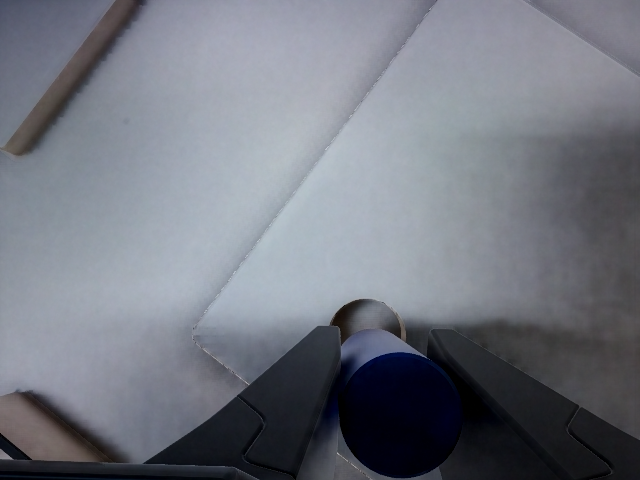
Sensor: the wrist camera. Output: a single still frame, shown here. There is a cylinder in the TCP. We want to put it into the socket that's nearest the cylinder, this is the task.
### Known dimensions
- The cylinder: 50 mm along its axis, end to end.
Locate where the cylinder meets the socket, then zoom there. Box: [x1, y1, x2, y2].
[250, 210, 520, 480]
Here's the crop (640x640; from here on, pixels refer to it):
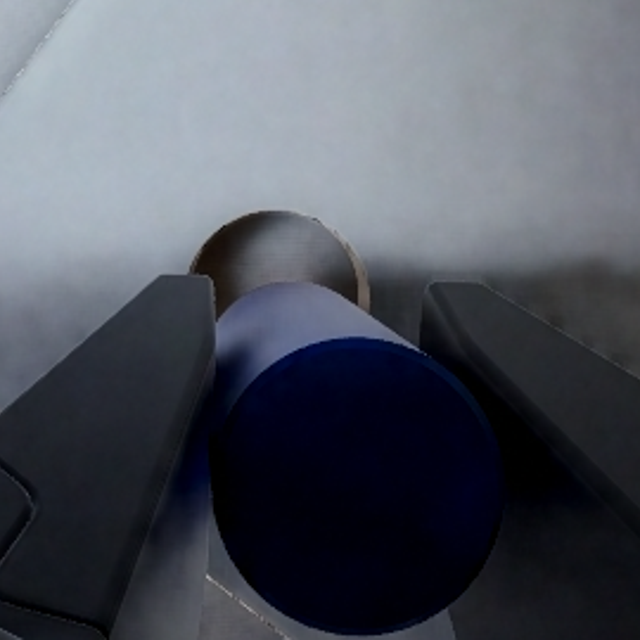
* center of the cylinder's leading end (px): (292, 371)
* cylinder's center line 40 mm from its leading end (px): (337, 451)
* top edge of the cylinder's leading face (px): (291, 280)
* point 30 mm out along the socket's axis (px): (282, 337)
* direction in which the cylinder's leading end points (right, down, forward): [0.02, 0.08, 1.00]
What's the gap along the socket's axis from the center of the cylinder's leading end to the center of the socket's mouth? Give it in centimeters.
Unclear when looking along the axis: probably 0.00 to 0.70 cm. A look from the side would settle it.
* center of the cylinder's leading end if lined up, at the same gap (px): (276, 305)
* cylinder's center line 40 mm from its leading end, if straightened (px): (309, 454)
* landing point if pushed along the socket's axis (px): (291, 368)
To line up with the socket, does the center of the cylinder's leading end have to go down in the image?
no
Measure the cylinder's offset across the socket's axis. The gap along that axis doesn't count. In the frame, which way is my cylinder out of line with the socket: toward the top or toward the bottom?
bottom
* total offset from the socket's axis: 0.60 cm
